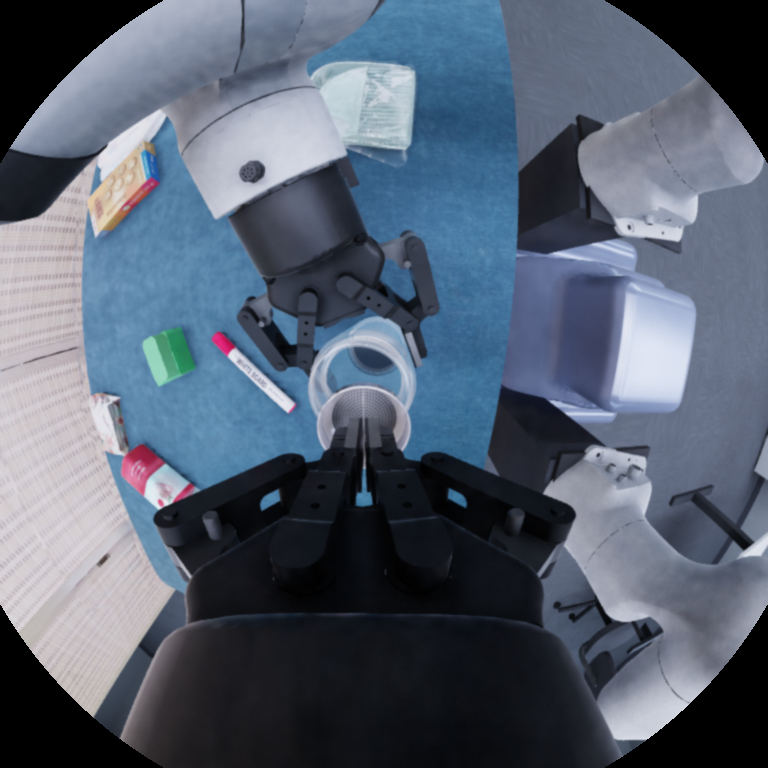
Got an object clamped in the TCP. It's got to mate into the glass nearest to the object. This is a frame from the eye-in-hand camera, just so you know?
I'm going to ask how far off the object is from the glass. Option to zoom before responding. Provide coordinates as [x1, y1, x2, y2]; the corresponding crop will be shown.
[290, 300, 520, 530]
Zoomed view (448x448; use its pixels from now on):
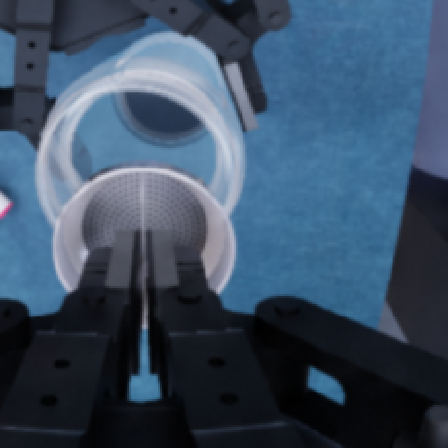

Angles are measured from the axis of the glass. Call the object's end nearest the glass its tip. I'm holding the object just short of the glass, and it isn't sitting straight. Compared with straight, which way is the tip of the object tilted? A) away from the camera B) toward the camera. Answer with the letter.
B

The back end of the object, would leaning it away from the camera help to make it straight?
No

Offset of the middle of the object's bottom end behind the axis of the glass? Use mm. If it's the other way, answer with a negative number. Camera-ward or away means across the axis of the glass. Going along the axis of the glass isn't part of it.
11

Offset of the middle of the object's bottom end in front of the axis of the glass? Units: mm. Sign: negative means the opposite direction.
-11

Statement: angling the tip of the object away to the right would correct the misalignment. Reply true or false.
true

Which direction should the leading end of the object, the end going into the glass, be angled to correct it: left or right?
right
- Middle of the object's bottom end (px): (144, 230)
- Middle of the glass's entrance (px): (133, 182)
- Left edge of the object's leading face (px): (76, 211)
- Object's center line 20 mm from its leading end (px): (143, 263)
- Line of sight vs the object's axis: 26°
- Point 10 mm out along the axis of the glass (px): (129, 193)
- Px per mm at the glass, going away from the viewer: 3.2
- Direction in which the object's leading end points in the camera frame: [-0.04, -0.34, 0.94]
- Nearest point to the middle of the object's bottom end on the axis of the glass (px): (131, 188)
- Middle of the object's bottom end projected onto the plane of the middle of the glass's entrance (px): (146, 223)
